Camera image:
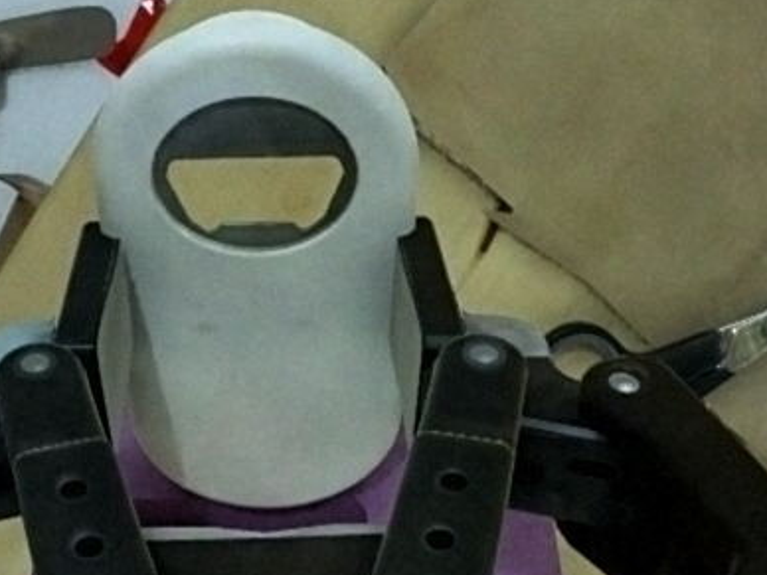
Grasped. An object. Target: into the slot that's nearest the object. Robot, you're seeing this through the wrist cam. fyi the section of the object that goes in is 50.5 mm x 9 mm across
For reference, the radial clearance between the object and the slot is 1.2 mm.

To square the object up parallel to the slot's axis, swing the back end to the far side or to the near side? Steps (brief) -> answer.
If it were straight, the object would be seen about 34° from end-on
It's seen about 39° from end-on
Its back end leans 39 - 34 = 5° to the far side, so its leading end points to the near side
Answer: near side
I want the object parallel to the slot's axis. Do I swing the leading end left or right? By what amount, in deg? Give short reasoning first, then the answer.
Leading end at (269, 498)
50 mm back along its center line: (261, 313)
If it were straight, that would be at (260, 330)
The difference has a component of 1.8 px right
At about 5.93 px/mm, that's 1.8 / 5.93 = 0.3 mm
Its back end leans asin(0.3 / 50) = 0° that way
Answer: 0°
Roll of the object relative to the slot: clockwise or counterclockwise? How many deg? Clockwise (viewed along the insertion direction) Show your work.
Across its leading end, its midline runs from (227, 499) to (311, 498)
Matched to the slot, that would run from (227, 499) to (311, 498)
So it's rolled about 0°
Answer: 0°
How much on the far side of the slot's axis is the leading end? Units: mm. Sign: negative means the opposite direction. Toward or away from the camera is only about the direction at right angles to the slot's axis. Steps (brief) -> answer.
Leading end at (269, 498), slot at (235, 522)
Gap along the axis ≈ 0.4 mm
Pushed straight in, it lands at (269, 499)
Its miss has a component of 19.6 px to the far side
Scale that way ≈ 4.13 px/mm
Offset = 19.6 / 4.13 = 4.7 mm
Answer: 4.7
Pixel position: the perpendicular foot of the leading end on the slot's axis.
(235, 521)
